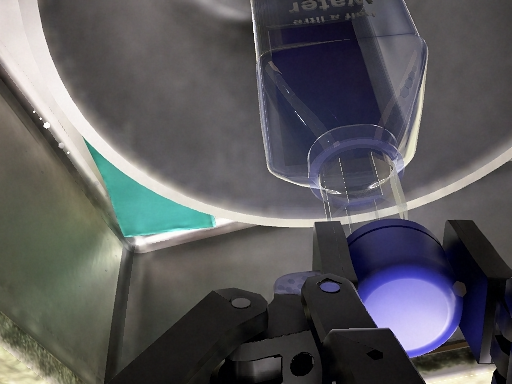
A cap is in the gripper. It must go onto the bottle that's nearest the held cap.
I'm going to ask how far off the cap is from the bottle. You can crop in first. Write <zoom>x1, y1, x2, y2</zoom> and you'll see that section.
<zoom>202, 74, 512, 384</zoom>
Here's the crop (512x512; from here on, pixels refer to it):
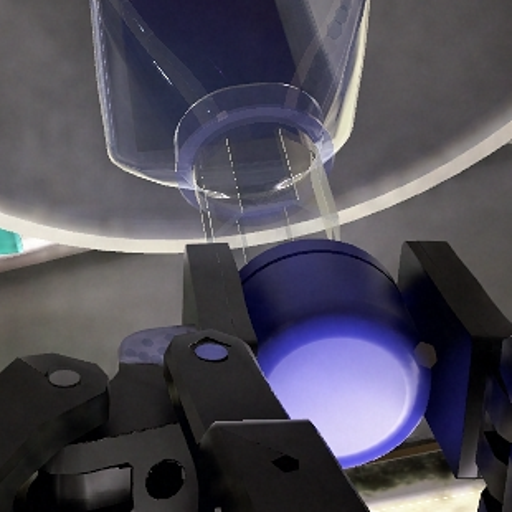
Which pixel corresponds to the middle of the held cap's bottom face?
(308, 320)
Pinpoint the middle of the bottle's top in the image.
(274, 246)
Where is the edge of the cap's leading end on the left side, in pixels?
(219, 341)
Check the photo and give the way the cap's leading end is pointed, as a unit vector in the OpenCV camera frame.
[0.03, -0.41, 0.91]
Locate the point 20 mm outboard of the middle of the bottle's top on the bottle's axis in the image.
(295, 334)
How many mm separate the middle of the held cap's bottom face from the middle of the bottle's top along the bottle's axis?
19.0 mm
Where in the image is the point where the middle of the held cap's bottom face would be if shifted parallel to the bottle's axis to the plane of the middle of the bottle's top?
(287, 237)
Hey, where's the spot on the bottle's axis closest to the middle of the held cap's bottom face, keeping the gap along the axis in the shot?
(294, 329)
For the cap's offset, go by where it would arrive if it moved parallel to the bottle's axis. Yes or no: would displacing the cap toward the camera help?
No
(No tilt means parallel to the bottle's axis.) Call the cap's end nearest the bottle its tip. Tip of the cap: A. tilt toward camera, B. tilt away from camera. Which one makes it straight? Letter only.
A
